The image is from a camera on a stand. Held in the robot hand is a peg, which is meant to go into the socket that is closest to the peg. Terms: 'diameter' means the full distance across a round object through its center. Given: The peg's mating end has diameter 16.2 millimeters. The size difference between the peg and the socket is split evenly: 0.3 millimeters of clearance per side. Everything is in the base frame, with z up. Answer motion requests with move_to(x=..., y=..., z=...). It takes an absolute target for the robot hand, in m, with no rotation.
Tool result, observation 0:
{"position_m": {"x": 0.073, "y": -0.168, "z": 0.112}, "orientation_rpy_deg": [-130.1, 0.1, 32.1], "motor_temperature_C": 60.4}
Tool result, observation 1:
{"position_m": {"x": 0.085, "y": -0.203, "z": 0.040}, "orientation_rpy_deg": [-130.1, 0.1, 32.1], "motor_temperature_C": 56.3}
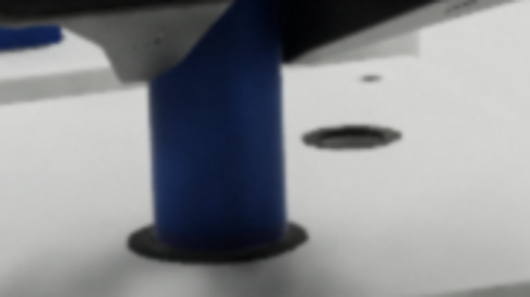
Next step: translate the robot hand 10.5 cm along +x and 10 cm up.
move_to(x=0.190, y=-0.203, z=0.140)

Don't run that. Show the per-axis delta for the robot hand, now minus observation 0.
{"x": 0.012, "y": -0.035, "z": -0.072}
